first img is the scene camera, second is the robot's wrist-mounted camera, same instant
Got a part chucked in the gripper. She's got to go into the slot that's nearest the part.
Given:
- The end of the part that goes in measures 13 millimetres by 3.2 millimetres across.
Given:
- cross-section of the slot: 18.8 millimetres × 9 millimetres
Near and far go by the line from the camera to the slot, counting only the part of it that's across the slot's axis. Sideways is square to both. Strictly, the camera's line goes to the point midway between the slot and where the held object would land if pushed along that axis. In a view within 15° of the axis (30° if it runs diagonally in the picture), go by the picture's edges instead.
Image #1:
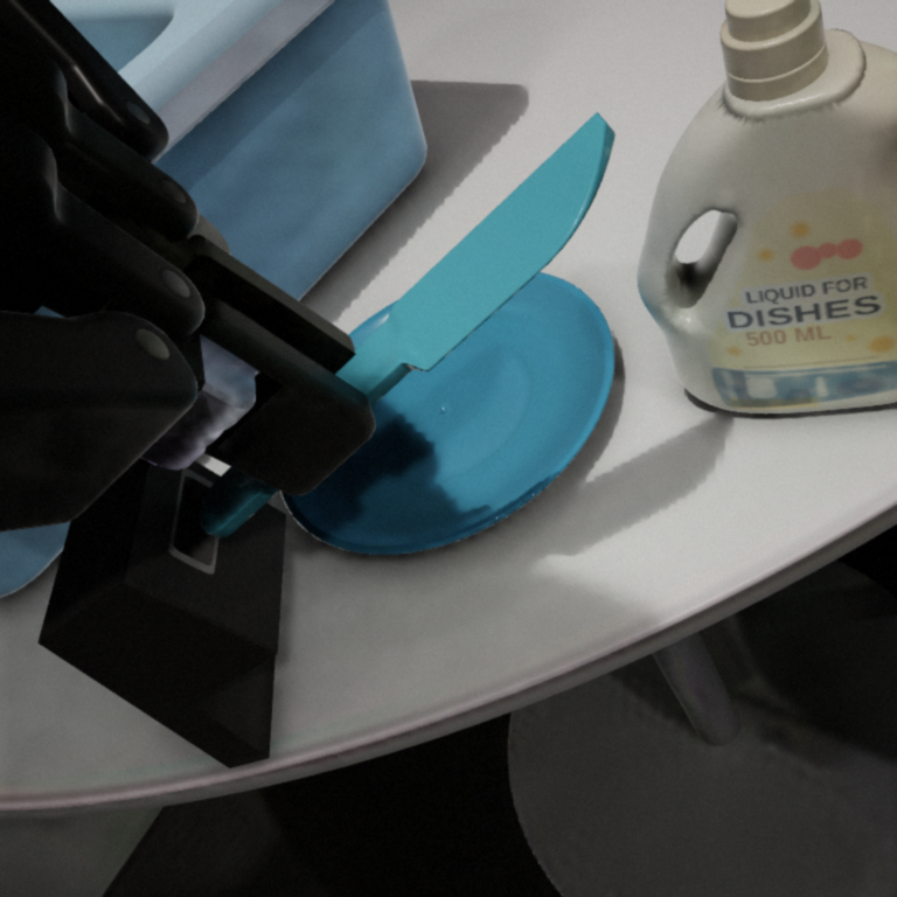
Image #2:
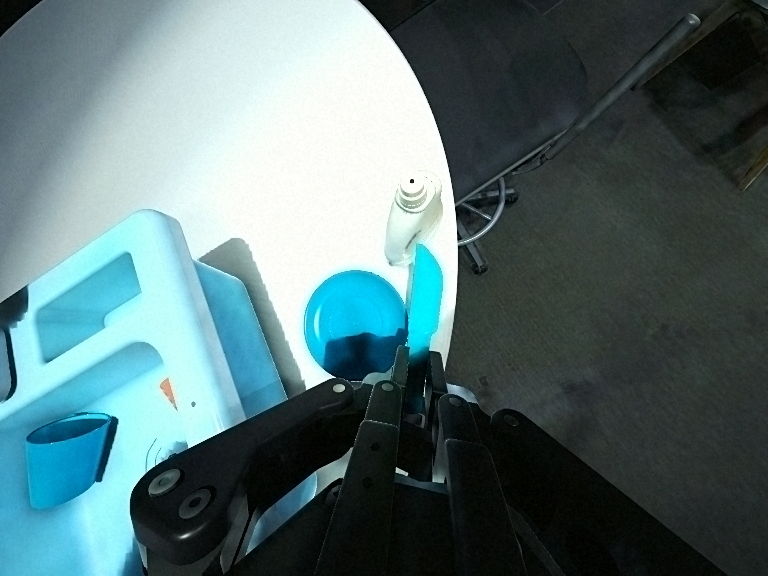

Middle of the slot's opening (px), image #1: x=198, y=519
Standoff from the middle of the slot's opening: 1.4 mm
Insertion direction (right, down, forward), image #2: [-0.23, 0.94, 0.26]
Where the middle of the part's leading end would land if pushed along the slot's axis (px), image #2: x=409, y=414
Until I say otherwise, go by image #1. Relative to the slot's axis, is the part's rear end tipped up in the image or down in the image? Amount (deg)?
5.9 degrees up
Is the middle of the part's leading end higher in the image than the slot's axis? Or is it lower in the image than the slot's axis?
Lower
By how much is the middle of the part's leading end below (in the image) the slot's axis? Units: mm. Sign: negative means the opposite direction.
1.5
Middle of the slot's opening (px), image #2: x=407, y=414
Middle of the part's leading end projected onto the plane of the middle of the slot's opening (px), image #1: x=200, y=527
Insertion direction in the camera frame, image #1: [-0.75, 0.50, 0.44]
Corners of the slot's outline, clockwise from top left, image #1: x=185, y=473, x=221, y=494, x=211, y=568, x=172, y=548
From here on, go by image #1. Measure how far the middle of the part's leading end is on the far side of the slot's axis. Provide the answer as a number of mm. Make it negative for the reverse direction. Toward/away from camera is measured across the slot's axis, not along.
-0.8
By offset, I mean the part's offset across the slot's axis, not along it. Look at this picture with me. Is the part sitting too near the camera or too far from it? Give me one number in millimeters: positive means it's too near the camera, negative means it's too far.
+0.8 mm
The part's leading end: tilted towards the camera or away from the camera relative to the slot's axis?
Towards
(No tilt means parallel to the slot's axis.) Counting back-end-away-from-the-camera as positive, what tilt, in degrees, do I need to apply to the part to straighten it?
-7.6 degrees
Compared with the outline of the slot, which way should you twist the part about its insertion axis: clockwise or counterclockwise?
Twist it clockwise.
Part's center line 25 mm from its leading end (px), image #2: x=414, y=378
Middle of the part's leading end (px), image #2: x=410, y=412
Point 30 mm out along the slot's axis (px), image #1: x=301, y=443
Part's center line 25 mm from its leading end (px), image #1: x=290, y=445
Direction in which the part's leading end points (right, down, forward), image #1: [-0.72, 0.61, 0.32]
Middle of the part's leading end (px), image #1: x=205, y=524
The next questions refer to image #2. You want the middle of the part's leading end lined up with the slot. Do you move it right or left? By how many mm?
1.4 mm left
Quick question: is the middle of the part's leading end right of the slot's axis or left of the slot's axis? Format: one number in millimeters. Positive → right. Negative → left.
1.4
